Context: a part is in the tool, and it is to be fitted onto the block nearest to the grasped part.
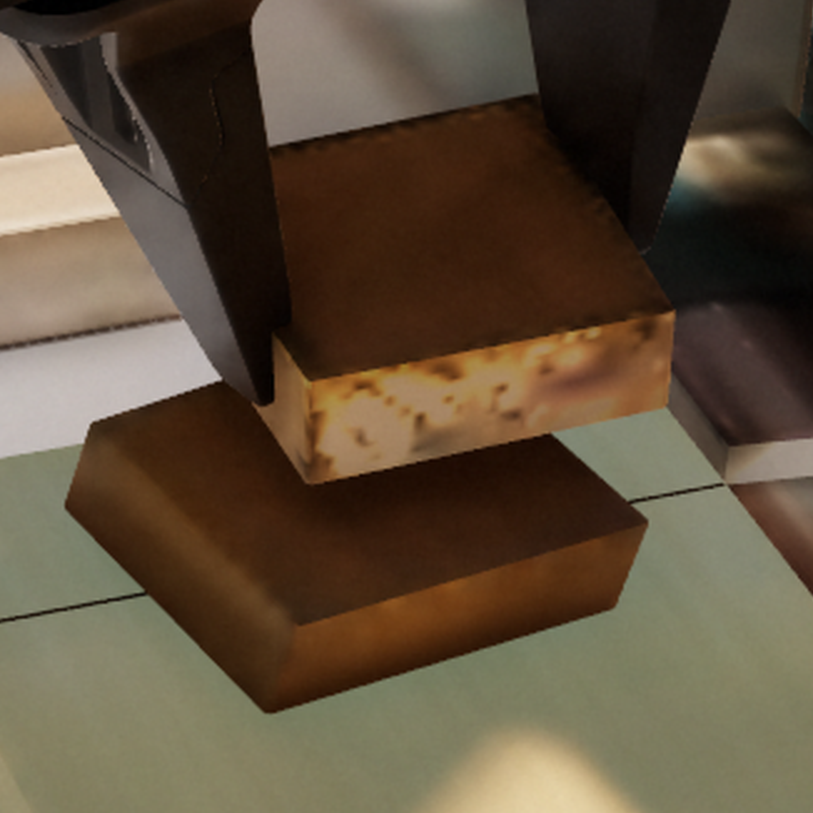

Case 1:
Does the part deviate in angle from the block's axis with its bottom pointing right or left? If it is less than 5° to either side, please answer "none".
none

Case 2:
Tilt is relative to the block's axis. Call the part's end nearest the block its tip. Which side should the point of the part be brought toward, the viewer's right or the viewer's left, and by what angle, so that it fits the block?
The viewer's left, 4°

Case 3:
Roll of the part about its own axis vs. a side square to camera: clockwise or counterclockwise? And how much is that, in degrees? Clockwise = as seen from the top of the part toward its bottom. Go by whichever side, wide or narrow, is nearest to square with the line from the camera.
Counterclockwise, 19°

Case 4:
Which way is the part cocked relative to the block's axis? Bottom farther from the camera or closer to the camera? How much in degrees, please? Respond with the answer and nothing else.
Farther, 1°

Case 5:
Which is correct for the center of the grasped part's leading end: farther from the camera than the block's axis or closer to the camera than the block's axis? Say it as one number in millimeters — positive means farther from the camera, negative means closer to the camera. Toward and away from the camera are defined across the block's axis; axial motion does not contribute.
+15.4

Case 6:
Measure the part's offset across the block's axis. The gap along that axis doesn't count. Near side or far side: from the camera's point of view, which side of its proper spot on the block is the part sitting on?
Far side

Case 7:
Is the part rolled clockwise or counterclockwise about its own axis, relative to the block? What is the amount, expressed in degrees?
Clockwise, 15°

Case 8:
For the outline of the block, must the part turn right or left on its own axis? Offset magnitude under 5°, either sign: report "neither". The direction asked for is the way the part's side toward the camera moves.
Right

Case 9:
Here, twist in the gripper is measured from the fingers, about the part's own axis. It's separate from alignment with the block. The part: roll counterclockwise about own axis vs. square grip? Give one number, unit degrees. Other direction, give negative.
-15
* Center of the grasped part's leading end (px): (418, 340)
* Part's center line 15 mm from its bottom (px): (419, 233)
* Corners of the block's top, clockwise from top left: (83, 417), (420, 307), (653, 518), (309, 643)
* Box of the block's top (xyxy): [83, 307, 653, 643]
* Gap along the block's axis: 7.5 mm
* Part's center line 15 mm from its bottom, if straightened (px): (428, 232)
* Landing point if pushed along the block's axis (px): (413, 393)
